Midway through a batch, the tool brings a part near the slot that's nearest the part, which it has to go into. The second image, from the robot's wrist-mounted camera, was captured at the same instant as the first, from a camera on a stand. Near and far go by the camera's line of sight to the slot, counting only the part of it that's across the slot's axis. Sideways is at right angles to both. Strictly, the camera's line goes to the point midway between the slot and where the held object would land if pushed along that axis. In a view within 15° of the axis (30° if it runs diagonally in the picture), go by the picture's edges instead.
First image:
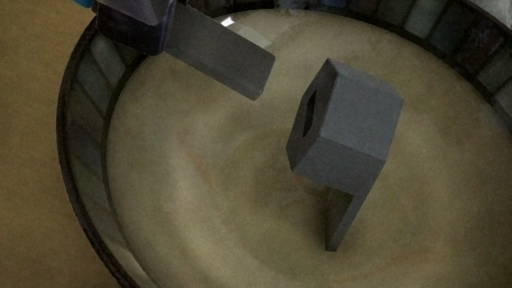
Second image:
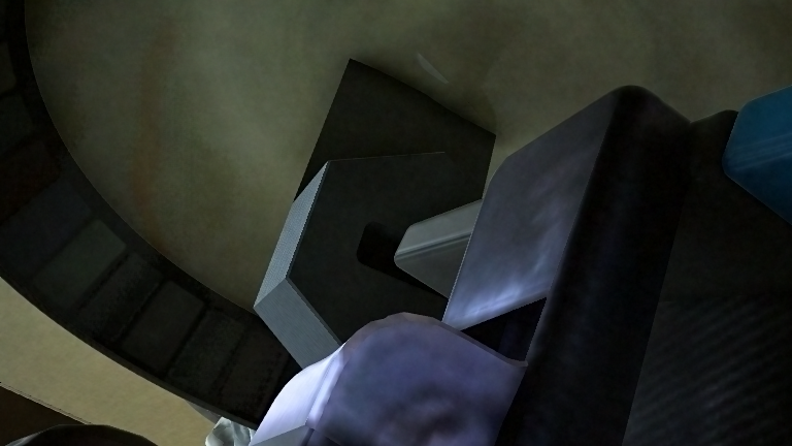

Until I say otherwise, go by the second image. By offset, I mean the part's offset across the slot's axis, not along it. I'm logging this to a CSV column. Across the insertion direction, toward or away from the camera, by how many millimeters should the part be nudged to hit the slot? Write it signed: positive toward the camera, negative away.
-6
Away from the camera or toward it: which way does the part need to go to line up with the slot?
away
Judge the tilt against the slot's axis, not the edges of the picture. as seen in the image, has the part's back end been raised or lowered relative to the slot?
it's been lowered.
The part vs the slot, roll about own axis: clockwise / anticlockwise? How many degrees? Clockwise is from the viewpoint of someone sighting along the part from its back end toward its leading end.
Clockwise, 7°
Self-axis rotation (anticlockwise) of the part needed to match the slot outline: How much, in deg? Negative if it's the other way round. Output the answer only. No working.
7
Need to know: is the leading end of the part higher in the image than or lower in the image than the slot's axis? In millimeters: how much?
Lower, 5 mm
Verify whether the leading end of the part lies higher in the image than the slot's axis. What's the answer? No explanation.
No
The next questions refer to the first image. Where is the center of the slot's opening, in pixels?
[309, 113]
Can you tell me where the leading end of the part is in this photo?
[266, 79]
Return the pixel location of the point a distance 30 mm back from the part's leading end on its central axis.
[188, 34]
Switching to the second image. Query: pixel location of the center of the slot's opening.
[412, 261]
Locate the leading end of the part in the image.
[449, 274]
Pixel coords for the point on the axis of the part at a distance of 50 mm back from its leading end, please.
[704, 219]
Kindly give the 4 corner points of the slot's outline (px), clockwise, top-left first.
[368, 218], [467, 261], [455, 303], [353, 260]
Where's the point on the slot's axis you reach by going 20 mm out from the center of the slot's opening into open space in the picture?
[463, 227]
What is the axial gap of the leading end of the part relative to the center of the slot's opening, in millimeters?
20 mm
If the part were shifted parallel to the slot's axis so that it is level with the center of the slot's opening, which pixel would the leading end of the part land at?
[399, 302]
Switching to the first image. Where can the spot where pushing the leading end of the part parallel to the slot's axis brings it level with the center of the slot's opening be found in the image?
[318, 100]
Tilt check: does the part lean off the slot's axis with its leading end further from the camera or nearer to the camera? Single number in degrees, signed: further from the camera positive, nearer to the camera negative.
1
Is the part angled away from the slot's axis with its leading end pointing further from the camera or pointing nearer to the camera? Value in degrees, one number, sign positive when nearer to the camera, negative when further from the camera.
-1
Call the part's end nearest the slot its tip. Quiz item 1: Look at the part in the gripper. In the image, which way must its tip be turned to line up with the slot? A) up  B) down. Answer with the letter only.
A
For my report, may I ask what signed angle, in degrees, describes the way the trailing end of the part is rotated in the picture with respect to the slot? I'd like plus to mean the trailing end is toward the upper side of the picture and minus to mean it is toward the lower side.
+8°
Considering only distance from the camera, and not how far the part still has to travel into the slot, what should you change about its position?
Move it farther from the camera
